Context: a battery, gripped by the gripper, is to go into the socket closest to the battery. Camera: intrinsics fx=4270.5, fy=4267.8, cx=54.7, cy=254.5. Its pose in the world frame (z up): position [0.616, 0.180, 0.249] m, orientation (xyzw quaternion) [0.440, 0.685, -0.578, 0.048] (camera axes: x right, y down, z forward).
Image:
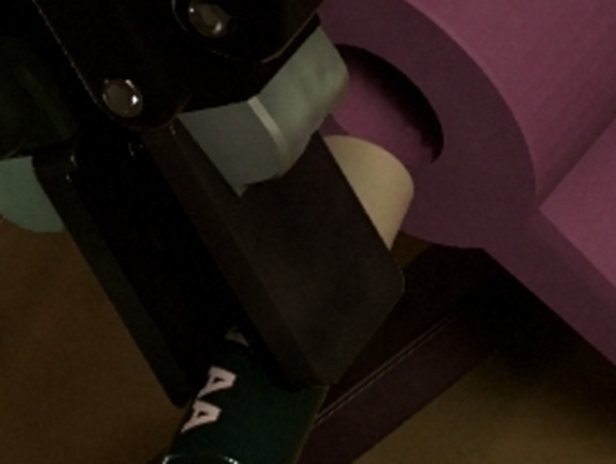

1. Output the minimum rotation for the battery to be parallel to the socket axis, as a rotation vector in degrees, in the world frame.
[0, -11, -10]
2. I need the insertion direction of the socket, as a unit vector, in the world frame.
[-1.00, 0.00, 0.00]
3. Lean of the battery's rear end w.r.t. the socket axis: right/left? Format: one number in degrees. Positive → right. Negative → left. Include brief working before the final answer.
Leading end at (364, 162)
30 mm back along its center line: (276, 355)
If it were straight, that would be at (217, 327)
The difference has a component of 63.2 px right
At about 8.52 px/mm, that's 63.2 / 8.52 = 7.4 mm
Its rear end leans asin(7.4 / 30) = 14° that way, so its leading end points left
=> 14
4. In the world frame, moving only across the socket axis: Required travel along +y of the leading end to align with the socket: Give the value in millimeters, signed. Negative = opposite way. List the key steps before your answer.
Move right ≈ -3.3 mm, along [0.00, 0.40, -0.92]
Move farther from the camera ≈ 3.4 mm, along [0.00, -0.92, -0.40]
y: -3.3 × 0.4 + 3.4 × -0.92 = -4.4 mm
=> -4.4
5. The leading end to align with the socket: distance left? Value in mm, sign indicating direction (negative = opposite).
3.3
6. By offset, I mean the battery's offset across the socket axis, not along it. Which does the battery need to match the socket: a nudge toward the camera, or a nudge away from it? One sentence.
It needs a nudge away from the camera.
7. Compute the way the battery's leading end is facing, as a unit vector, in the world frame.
[-0.96, -0.18, 0.19]
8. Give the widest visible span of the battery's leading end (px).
111 px
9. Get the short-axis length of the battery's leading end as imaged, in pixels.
62 px
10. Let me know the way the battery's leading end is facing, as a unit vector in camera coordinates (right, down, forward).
[0.38, -0.77, 0.52]
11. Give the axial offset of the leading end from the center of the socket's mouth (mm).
9.2 mm
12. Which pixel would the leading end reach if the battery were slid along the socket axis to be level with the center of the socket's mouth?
(407, 113)
